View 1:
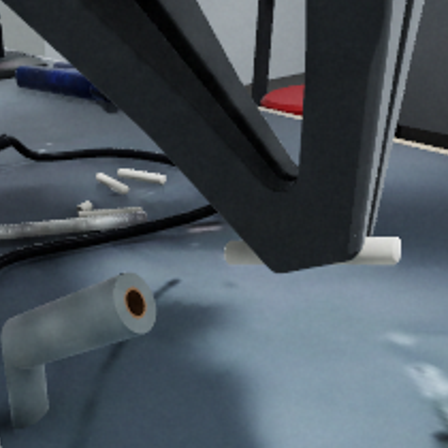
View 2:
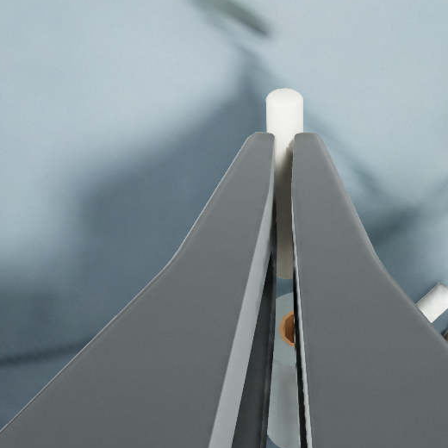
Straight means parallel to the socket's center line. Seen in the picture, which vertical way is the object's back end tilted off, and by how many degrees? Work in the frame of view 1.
Down, 19°

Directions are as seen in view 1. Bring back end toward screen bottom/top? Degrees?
Toward screen top, 19°

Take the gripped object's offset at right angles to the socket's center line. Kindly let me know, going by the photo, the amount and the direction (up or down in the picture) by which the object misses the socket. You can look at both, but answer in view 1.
Up, 3 mm

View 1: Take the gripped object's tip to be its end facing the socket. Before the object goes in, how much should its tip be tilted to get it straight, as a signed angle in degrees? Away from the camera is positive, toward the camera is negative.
+5°

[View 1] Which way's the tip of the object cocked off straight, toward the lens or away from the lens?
Toward

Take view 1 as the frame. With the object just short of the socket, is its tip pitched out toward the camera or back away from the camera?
Out toward the camera

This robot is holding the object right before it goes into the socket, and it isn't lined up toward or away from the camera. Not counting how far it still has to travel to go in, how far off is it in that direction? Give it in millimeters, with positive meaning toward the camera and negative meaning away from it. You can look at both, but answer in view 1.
-1 mm

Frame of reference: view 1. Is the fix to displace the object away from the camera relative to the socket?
No

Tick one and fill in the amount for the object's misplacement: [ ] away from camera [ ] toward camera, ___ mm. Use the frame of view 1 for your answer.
Away from camera, 1 mm
